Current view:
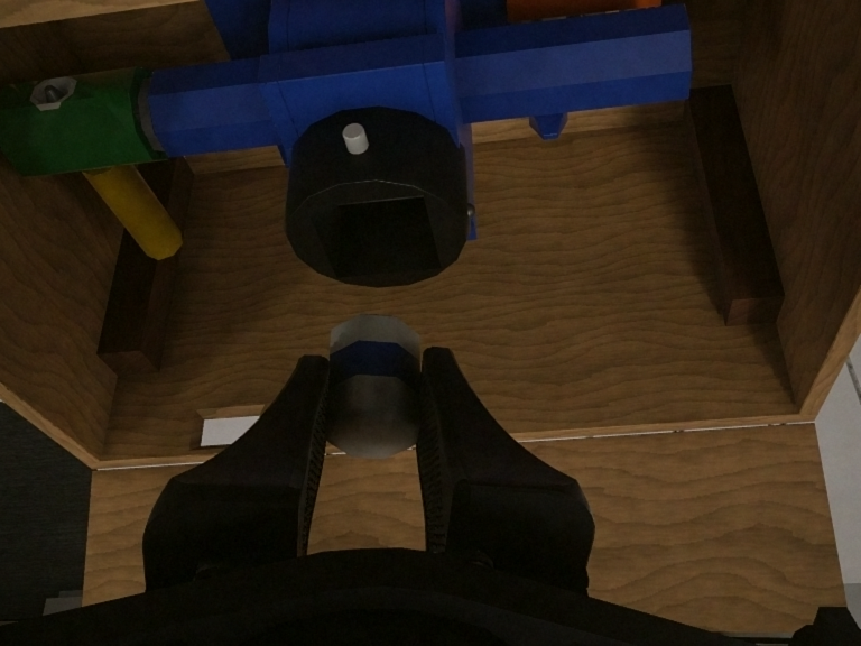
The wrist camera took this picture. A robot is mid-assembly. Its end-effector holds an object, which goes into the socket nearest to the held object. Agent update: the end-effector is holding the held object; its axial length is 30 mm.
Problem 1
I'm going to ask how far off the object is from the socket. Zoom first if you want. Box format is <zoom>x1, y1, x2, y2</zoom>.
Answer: <zoom>140, 110, 580, 550</zoom>
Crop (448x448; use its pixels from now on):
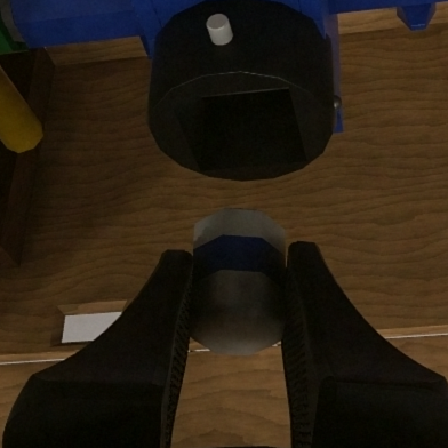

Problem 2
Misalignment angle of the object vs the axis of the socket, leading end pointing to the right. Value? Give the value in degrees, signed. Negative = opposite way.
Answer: -0.3

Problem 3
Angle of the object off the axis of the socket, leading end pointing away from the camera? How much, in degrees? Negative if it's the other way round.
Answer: 8.4

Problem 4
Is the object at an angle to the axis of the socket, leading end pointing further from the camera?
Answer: Yes

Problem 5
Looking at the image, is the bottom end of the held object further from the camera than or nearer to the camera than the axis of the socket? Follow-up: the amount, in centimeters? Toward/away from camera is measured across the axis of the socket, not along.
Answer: Further, 1.69 cm

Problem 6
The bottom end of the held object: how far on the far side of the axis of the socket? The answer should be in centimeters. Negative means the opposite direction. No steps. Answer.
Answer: 1.69
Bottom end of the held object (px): (238, 231)
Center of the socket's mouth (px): (241, 131)
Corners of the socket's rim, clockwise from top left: (168, 99), (288, 86), (307, 161), (200, 171)
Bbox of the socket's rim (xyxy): [168, 86, 307, 171]
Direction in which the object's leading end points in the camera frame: [-0.02, -0.77, 0.64]
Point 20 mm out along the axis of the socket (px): (239, 201)
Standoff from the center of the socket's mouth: 1.83 cm
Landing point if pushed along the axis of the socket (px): (240, 170)
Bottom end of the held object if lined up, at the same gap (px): (239, 195)
